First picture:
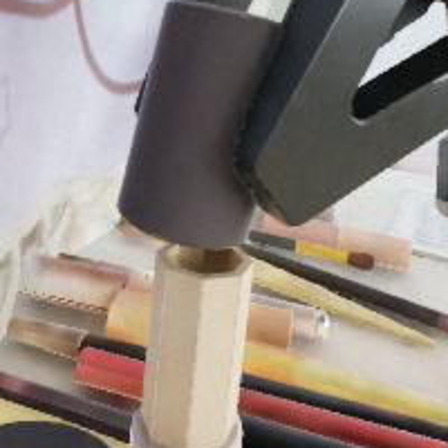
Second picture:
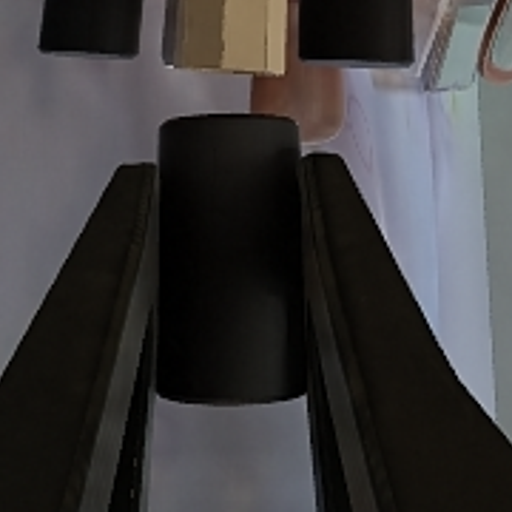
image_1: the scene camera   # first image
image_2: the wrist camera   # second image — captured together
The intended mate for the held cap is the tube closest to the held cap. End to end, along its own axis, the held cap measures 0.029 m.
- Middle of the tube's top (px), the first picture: (205, 256)
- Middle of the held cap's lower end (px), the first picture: (182, 222)
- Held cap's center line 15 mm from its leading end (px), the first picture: (208, 117)
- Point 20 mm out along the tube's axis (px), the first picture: (219, 121)
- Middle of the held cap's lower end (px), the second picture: (228, 122)
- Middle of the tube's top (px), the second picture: (229, 71)
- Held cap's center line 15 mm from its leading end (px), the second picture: (230, 251)
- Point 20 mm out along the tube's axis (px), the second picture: (220, 246)
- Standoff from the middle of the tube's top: 6.1 mm
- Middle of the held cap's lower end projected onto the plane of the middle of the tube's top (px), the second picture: (231, 74)
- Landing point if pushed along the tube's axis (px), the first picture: (177, 264)
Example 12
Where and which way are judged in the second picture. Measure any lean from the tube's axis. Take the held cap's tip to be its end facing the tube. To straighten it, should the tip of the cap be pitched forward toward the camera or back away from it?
The tip should be pitched forward toward the camera.
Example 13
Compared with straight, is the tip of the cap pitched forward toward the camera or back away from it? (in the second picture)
The tip is pitched back away from the camera.
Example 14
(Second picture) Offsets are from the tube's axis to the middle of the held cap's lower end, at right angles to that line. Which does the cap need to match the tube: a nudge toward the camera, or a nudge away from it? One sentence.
It needs a nudge toward the camera.
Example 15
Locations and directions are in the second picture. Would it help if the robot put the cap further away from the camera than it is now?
No
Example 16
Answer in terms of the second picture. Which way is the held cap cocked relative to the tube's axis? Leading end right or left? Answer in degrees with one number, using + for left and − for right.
4
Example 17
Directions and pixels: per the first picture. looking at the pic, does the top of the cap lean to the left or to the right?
right
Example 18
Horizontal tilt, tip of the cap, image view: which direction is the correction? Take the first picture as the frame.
Right
